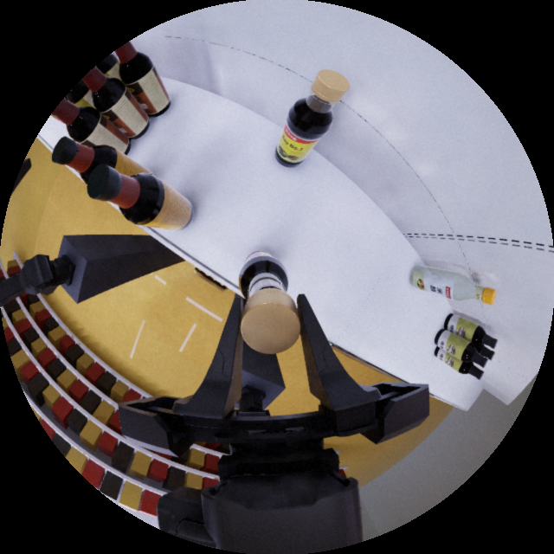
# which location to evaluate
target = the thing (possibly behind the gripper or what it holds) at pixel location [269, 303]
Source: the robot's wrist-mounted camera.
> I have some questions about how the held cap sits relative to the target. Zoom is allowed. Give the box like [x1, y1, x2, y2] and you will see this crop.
[210, 280, 310, 380]
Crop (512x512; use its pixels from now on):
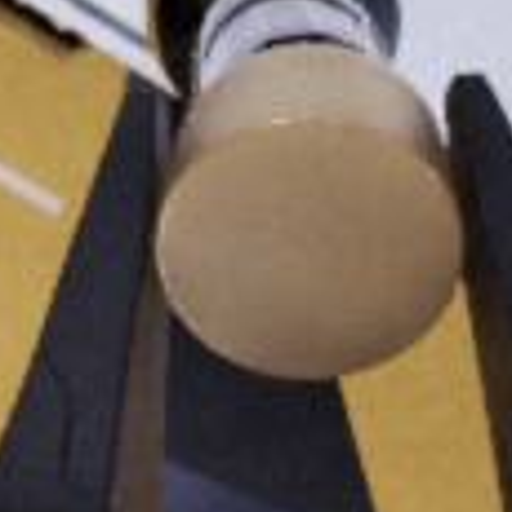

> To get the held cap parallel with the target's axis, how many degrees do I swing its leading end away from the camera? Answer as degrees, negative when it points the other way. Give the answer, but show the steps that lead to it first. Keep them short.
Leading end at (310, 169)
20 mm back along its center line: (315, 242)
If it were straight, that would be at (330, 228)
The difference has a component of 9.3 px away from the camera
At about 7.41 px/mm, that's 9.3 / 7.41 = 1.3 mm
Its back end leans asin(1.3 / 20) = 4° that way, so its leading end points towards the camera
Final answer: 4

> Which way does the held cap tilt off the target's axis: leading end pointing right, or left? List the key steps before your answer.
Leading end at (310, 169)
20 mm back along its center line: (315, 242)
If it were straight, that would be at (330, 228)
The difference has a component of 18.6 px left
At about 8.38 px/mm, that's 18.6 / 8.38 = 2.2 mm
Its back end leans asin(2.2 / 20) = 6° that way, so its leading end points right
Final answer: right
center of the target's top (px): (305, 123)
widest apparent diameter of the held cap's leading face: 269 px
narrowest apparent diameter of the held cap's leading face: 241 px
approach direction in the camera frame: [-0.15, -0.18, 0.97]
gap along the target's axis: 19.3 mm
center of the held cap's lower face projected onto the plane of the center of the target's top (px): (295, 124)
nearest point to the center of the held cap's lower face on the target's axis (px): (321, 166)
